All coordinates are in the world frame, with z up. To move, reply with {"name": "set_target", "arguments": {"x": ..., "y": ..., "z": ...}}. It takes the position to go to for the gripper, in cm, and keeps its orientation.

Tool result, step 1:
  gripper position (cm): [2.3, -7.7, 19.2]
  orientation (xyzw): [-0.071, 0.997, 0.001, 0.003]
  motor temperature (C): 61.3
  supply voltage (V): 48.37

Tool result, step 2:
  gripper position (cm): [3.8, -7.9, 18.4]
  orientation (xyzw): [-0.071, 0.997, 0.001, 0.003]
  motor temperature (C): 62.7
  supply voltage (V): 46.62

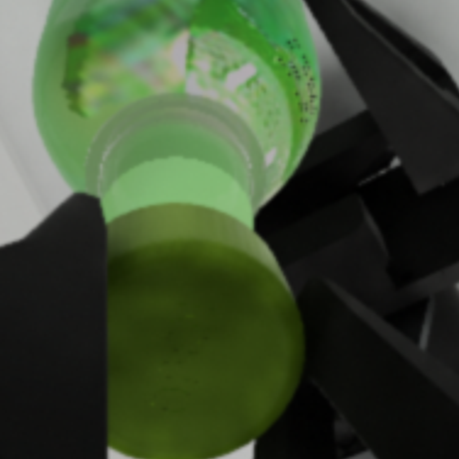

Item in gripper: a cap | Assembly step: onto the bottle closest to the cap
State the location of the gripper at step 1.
[2.3, -7.7, 19.2]
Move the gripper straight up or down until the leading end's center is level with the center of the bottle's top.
{"name": "set_target", "arguments": {"x": 3.8, "y": -7.9, "z": 15.1}}
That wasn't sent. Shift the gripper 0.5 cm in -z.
{"name": "set_target", "arguments": {"x": 3.8, "y": -7.9, "z": 17.9}}
